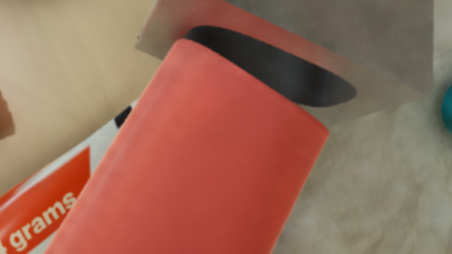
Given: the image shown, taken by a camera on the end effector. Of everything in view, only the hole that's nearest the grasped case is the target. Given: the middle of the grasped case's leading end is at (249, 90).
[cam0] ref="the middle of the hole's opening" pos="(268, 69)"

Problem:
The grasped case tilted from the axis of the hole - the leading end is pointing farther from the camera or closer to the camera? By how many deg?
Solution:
1 degree closer
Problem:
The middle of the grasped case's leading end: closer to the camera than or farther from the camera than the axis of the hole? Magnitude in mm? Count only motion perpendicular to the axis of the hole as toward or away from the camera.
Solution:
1.8 mm farther
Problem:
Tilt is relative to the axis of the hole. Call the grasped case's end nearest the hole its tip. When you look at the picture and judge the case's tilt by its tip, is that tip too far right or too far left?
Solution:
The tip is too far right.
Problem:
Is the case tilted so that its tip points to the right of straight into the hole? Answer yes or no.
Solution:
yes
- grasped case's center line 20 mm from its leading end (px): (208, 163)
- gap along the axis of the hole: 5.5 mm
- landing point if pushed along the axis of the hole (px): (253, 70)
